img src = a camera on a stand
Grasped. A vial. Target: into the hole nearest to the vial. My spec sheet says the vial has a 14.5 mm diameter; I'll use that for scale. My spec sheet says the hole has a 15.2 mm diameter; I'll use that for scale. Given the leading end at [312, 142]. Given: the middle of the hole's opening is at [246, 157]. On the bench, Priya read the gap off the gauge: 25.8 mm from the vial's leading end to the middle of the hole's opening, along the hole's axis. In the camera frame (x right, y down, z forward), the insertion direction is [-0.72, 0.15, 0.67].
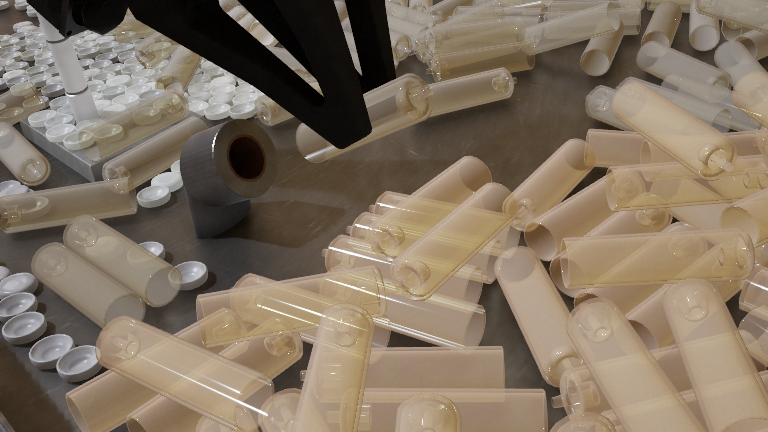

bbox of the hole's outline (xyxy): [229, 136, 263, 179]
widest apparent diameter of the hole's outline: 43 px
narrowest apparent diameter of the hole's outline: 34 px
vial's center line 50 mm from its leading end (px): [420, 94]
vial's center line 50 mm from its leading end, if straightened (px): [426, 105]
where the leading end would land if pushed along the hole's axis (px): [263, 157]
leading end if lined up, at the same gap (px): [295, 142]

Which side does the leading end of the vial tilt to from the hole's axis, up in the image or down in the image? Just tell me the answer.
down

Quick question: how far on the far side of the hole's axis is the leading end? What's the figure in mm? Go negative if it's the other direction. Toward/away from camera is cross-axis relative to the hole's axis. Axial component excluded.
7

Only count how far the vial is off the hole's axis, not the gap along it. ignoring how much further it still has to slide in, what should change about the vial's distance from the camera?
make it closer

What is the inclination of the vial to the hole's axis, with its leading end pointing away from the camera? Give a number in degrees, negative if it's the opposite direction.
1
